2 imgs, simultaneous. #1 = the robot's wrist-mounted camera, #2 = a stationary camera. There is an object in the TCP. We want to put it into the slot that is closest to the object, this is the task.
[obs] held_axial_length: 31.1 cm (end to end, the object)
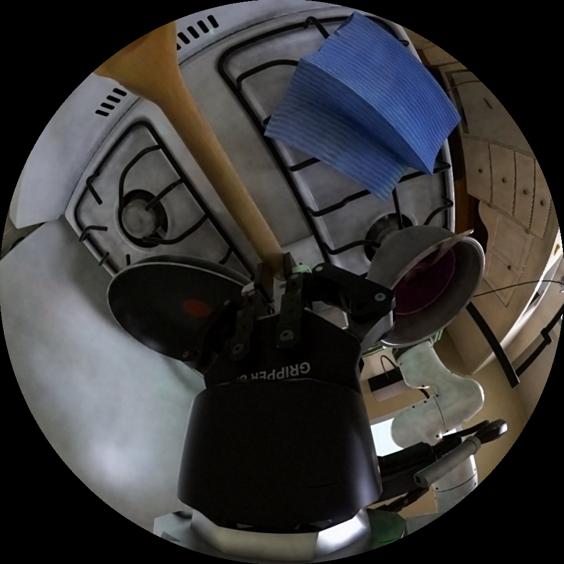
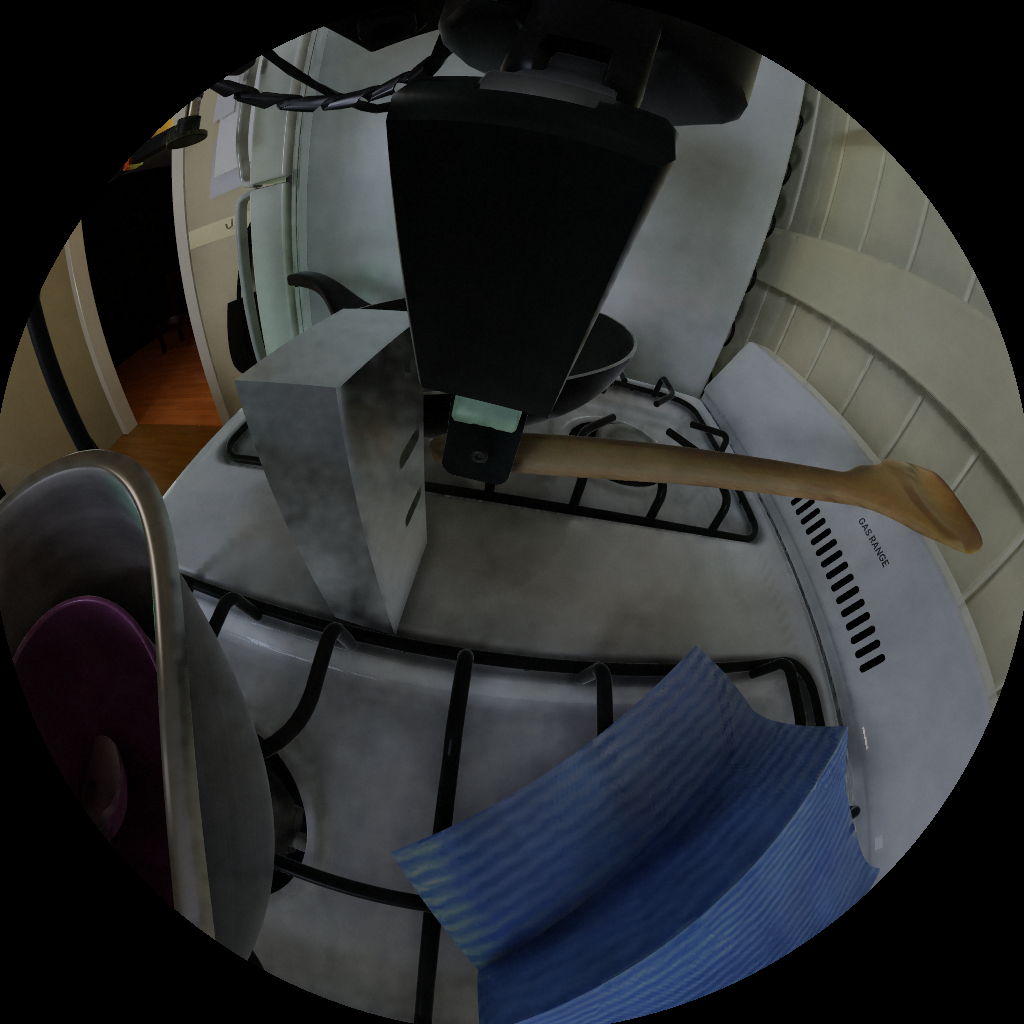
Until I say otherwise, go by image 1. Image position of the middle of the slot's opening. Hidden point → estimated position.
[288, 284]
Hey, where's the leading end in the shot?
[285, 279]
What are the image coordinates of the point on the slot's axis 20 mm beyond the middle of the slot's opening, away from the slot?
[281, 269]
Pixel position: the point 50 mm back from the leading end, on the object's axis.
[263, 243]
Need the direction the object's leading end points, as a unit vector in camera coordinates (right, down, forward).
[0.38, 0.57, 0.73]
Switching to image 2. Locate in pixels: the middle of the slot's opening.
[409, 447]
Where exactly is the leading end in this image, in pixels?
[431, 447]
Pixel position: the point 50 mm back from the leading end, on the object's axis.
[567, 453]
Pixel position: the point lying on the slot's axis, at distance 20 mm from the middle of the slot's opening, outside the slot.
[460, 456]
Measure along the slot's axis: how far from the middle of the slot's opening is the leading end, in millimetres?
8.8 mm
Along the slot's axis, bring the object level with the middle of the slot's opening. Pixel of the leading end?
[409, 443]
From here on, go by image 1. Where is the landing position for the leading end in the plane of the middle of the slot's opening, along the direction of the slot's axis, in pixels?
[289, 285]
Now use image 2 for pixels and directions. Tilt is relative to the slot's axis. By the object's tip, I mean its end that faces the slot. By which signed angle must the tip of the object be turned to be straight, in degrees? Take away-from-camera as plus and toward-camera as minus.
-7°
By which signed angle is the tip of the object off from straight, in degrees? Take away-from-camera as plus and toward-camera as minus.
+7°
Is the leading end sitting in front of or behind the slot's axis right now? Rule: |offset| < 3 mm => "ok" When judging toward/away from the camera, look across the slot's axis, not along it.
ok
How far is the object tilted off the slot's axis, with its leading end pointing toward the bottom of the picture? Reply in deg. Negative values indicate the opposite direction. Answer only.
8
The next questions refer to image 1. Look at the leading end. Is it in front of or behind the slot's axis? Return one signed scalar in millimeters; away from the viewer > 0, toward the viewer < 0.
-1.8
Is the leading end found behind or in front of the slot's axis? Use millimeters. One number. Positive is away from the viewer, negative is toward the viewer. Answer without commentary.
-1.8
